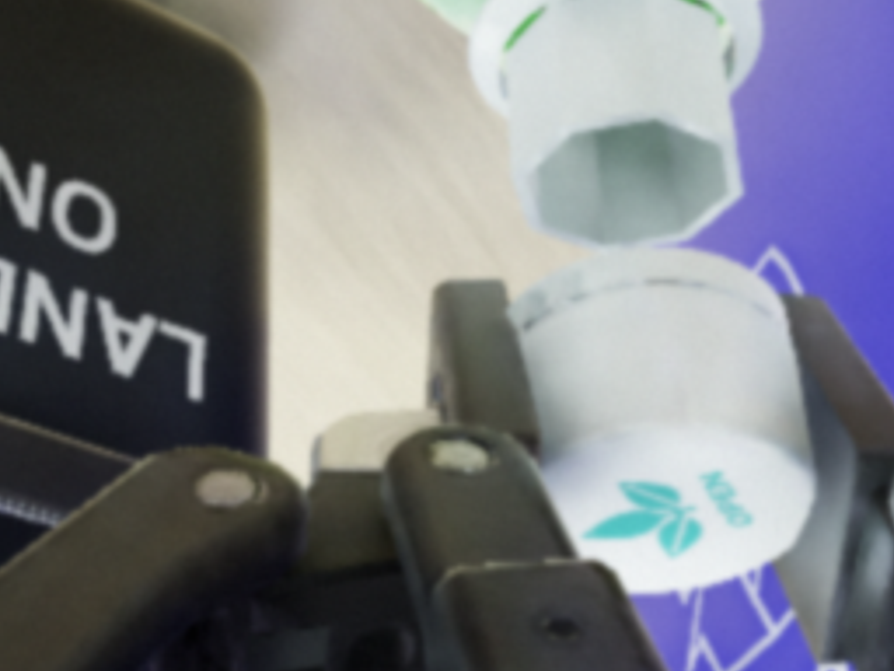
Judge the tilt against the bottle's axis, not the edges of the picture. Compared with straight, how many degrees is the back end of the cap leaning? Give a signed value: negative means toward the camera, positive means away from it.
-6°

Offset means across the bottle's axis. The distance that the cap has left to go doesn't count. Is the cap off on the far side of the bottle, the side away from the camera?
Yes

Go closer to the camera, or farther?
Closer.
